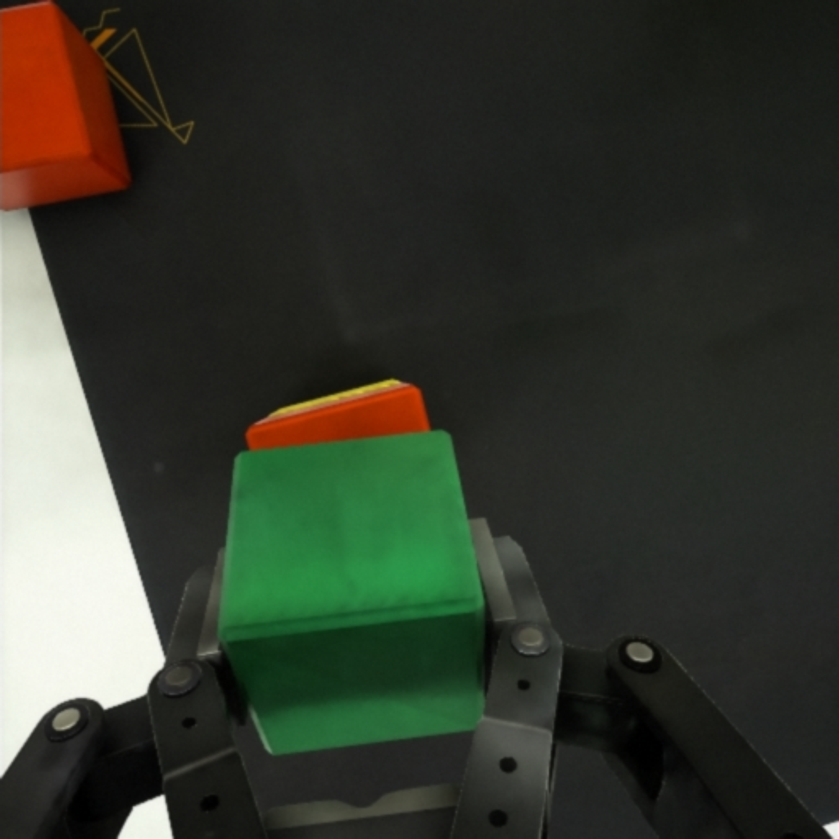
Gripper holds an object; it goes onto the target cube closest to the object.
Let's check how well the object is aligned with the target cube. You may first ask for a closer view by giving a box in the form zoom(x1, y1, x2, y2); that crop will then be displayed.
zoom(80, 290, 530, 740)
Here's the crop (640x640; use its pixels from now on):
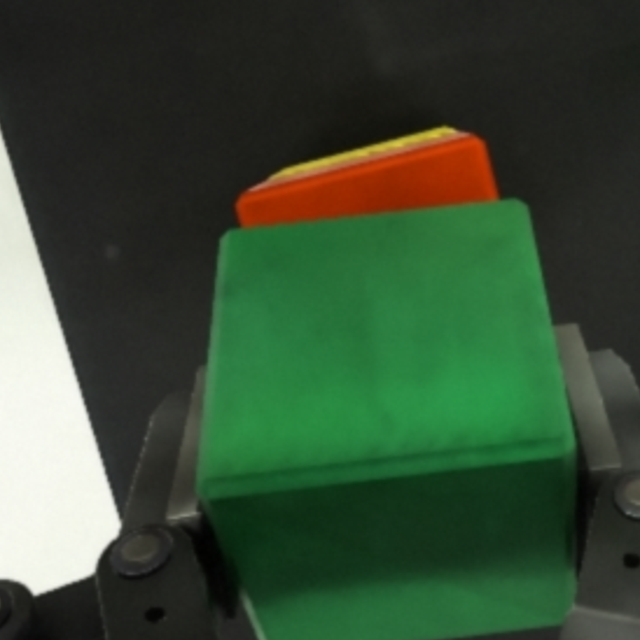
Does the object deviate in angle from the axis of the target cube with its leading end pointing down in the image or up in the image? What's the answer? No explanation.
up
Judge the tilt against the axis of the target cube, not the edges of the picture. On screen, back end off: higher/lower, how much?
Lower, 37°
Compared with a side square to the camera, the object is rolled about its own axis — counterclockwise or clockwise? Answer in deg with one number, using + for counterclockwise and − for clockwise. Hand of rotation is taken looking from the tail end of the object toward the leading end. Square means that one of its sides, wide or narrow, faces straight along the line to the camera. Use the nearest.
4
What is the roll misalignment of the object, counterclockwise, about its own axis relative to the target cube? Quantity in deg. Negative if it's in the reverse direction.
-7
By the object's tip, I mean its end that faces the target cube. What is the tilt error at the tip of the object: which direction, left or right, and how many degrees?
Left, 2°
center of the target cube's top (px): (390, 287)
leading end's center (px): (390, 308)
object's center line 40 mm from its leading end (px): (401, 507)
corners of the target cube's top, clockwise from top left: (235, 198), (480, 136), (540, 373), (300, 437)
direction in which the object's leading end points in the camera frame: [-0.10, -0.66, 0.74]
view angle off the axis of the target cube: 9°
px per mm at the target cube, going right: 5.2
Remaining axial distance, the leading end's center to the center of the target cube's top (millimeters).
Unclear from nearly end-on: probably 0 to 23 mm. A side view would settle it.
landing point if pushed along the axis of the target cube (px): (390, 289)
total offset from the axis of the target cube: 0 mm
